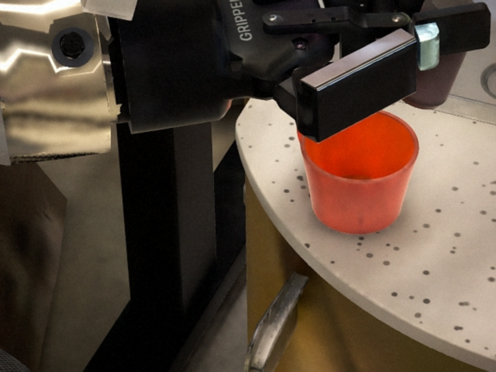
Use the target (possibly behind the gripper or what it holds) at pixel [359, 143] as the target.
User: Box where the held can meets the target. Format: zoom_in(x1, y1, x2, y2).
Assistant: zoom_in(196, 0, 496, 300)
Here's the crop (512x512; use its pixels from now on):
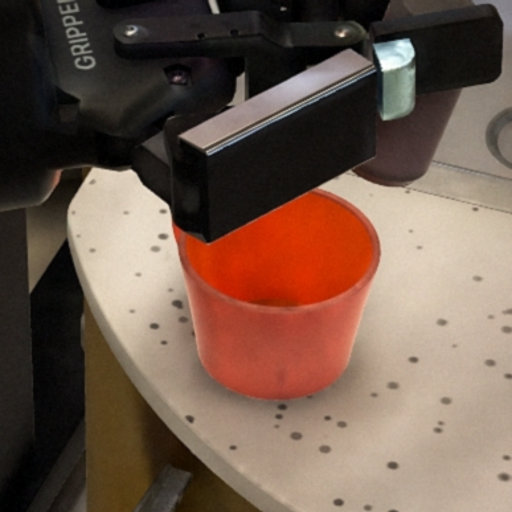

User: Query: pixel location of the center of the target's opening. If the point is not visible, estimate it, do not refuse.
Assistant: [279, 244]

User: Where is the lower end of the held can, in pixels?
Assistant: [378, 161]

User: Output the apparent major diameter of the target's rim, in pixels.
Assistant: 187 px

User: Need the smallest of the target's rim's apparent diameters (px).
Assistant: 120 px

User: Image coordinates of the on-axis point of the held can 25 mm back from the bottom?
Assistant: [407, 91]

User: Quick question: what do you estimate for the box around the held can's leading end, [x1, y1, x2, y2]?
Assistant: [337, 134, 419, 188]

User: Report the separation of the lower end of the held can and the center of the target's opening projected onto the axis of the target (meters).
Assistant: 0.0228 m

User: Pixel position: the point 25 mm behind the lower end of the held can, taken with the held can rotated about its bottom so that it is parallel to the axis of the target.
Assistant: [384, 90]

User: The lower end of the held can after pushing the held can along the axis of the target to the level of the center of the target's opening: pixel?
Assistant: [373, 222]

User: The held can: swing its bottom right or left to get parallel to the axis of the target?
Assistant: right

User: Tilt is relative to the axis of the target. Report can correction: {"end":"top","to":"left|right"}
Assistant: {"end":"top","to":"left"}

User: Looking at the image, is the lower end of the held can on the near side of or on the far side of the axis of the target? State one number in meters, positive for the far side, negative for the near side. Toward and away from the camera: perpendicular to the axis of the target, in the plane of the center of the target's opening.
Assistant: 0.0124

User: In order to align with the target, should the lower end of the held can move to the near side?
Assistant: yes

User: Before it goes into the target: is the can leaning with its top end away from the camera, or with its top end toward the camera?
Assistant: away

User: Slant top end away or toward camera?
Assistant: toward
